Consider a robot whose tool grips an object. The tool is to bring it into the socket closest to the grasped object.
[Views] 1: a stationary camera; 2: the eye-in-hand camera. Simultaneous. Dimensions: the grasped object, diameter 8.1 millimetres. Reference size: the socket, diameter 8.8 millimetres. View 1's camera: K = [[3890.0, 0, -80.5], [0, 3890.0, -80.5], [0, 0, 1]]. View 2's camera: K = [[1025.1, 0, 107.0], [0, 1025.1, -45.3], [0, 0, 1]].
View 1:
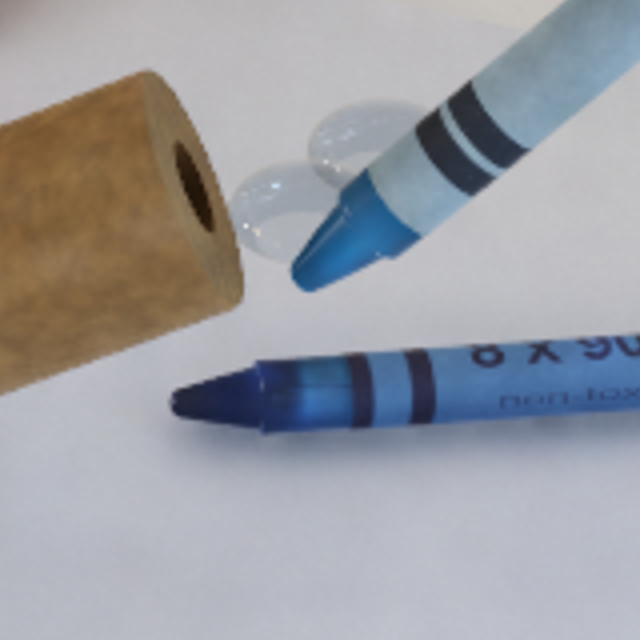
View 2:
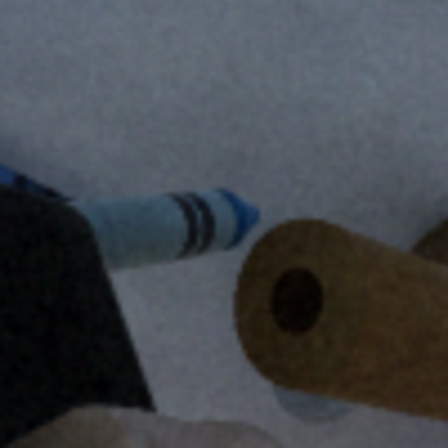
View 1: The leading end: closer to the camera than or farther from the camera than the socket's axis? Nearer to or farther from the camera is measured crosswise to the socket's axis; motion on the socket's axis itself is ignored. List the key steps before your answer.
View 1: leading end at (296, 283), socket at (194, 187)
View 2: leading end at (252, 215), socket at (296, 300)
Let g be the gap along the axis, d the offset away from view 1's camera, and s the offset downward in view 1
s ≈ 11.1 mm
In view 1 it looks 5.4 mm out along the axis: 0.98 g + 0.2 d = 5.4
In view 2 it looks 8.3 mm out along the axis: 0.62 g + 0.74 d + 0.25 s = 8.3
Solving: g = 4.8 mm, d = 3.4 mm
Answer: farther
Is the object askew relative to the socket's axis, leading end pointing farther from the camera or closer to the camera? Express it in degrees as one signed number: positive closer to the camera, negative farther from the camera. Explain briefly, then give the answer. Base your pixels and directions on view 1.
If it were straight, the object would be seen about 79° from end-on
It's seen about 69° from end-on
Its tail end leans 79 - 69 = 10° closer to the camera, so its leading end points farther from the camera
Answer: -10
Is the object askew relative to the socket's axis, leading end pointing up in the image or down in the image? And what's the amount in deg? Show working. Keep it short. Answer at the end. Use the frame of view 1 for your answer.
Leading end at (296, 283)
30 mm back along its center line: (549, 74)
If it were straight, that would be at (616, 165)
The difference has a component of 108.3 px up in the image
At about 11.7 px/mm, that's 108.3 / 11.7 = 9.3 mm
Its tail end leans asin(9.3 / 30) = 18° that way, so its leading end points down in the image
Answer: 18° down
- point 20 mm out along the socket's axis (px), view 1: (405, 107)
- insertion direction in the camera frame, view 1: [-0.90, 0.36, 0.24]
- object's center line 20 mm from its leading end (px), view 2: (179, 225)
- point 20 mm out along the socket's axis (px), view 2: (197, 271)
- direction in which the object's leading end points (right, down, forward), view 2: [0.57, 0.14, 0.81]
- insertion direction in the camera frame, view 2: [0.72, 0.38, 0.58]
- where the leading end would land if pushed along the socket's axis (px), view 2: (273, 222)
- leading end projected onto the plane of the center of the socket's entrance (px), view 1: (246, 302)
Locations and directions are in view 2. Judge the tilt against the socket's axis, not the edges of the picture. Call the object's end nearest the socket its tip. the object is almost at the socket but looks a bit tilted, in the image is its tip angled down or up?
its tip is angled up.
